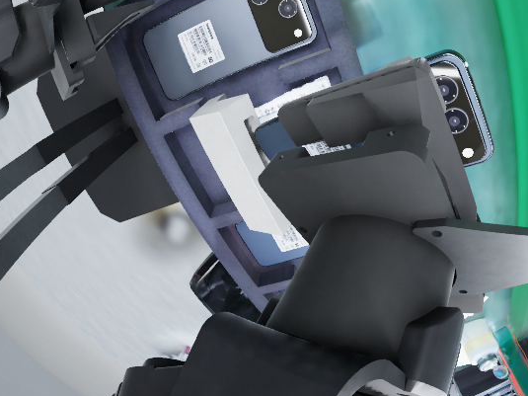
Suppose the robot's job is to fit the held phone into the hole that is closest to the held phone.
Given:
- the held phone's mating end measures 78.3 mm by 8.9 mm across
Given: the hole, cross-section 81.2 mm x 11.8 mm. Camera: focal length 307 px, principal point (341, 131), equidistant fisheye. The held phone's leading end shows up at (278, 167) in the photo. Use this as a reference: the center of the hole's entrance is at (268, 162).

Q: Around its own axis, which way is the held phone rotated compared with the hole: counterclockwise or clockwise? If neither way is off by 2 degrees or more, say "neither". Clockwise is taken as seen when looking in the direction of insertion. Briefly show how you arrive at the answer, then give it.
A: Across its leading end, its midline runs from (255, 136) to (300, 196)
Matched to the hole, that would run from (257, 134) to (298, 198)
So it's rolled about 6° counterclockwise
Answer: Counterclockwise

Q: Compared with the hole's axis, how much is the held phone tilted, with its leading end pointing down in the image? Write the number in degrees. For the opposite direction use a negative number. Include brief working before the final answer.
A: Leading end at (278, 167)
50 mm back along its center line: (327, 153)
If it were straight, that would be at (329, 167)
The difference has a component of 13.8 px up in the image
At about 1.4 px/mm, that's 13.8 / 1.4 = 9.9 mm
Its back end leans asin(9.9 / 50) = 11° that way, so its leading end points down in the image
Answer: 11

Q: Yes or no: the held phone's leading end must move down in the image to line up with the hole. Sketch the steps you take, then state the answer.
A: Leading end at (278, 167), hole at (268, 162)
Gap along the axis ≈ 4.8 mm
Pushed straight in, it lands at (274, 167)
Its miss has a component of 5.6 px down in the image
Scale that way ≈ 1.23 px/mm
Offset = 5.6 / 1.23 = 4.6 mm
Answer: No

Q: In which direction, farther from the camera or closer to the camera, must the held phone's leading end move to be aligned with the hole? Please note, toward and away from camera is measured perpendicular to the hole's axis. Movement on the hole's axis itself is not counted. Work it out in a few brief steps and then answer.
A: Leading end at (278, 167), hole at (268, 162)
Gap along the axis ≈ 4.8 mm
Pushed straight in, it lands at (274, 167)
Its miss has a component of 5.8 px farther from the camera
Scale that way ≈ 0.87 px/mm
Offset = 5.8 / 0.87 = 6.7 mm
Answer: Closer
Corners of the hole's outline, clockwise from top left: (242, 121), (252, 114), (291, 197), (284, 206)
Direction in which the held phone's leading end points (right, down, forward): [-0.82, 0.28, 0.50]
